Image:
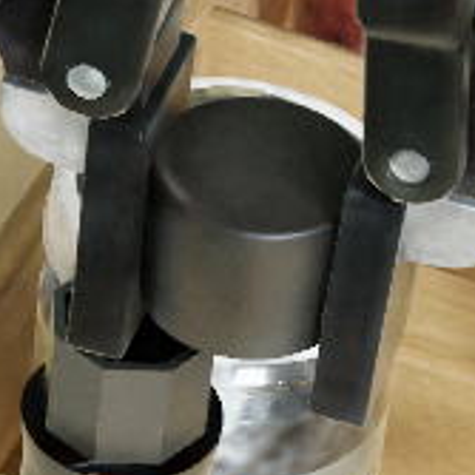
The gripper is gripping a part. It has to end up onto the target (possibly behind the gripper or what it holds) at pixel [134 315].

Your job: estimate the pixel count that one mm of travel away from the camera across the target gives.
5.4
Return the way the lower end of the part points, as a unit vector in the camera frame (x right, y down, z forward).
[-0.08, 0.77, 0.63]
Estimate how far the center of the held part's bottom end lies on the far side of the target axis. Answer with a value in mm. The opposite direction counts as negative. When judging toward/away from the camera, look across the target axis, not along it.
-2.2
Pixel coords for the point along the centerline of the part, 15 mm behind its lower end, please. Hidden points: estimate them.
(255, 196)
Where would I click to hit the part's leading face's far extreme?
(251, 221)
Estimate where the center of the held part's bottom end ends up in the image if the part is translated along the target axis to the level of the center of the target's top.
(237, 340)
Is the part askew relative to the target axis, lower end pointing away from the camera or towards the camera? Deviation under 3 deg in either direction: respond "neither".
neither
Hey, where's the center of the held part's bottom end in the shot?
(243, 289)
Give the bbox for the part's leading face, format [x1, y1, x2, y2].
[138, 220, 348, 360]
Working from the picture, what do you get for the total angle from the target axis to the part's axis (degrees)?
0
